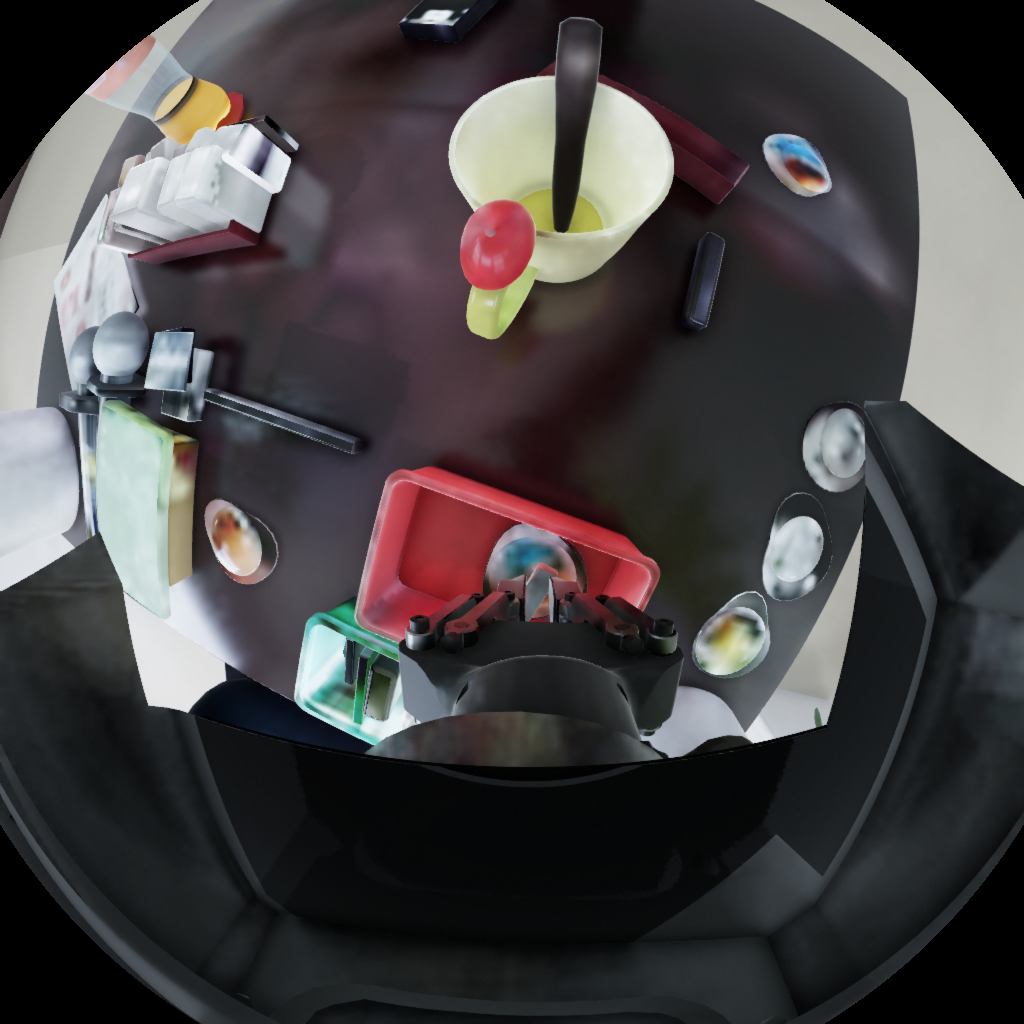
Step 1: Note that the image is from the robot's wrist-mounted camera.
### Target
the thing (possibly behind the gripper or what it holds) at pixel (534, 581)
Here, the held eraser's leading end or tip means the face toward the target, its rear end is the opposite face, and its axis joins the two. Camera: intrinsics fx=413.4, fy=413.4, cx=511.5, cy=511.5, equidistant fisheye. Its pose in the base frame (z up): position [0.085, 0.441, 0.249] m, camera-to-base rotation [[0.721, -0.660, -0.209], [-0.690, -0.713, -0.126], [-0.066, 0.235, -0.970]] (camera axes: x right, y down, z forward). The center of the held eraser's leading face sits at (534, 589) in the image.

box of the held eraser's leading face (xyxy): [510, 560, 558, 616]
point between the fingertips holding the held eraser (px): (537, 579)
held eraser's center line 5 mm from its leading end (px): (533, 593)
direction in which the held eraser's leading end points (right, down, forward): [0.07, -0.29, 0.95]
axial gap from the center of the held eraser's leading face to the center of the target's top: 13.0 mm
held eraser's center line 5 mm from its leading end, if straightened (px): (533, 593)
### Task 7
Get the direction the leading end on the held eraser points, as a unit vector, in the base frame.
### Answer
[0.04, 0.04, -1.00]
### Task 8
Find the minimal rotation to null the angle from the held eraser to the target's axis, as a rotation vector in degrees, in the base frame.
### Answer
[-2, 2, 0]
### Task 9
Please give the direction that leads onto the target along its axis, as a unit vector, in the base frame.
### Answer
[0.00, 0.00, -1.00]
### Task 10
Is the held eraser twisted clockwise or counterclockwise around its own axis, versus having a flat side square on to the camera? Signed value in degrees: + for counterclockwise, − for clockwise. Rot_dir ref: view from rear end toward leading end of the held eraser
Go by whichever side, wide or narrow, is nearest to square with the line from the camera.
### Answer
-26.8
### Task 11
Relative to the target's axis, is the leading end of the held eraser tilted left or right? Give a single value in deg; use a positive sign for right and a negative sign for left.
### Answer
0.2
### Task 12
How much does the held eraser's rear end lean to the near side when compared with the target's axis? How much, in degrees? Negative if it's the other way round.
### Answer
-3.2
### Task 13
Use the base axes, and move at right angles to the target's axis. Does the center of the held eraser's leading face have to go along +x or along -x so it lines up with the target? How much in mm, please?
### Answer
0.0 mm
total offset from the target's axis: 0.5 mm
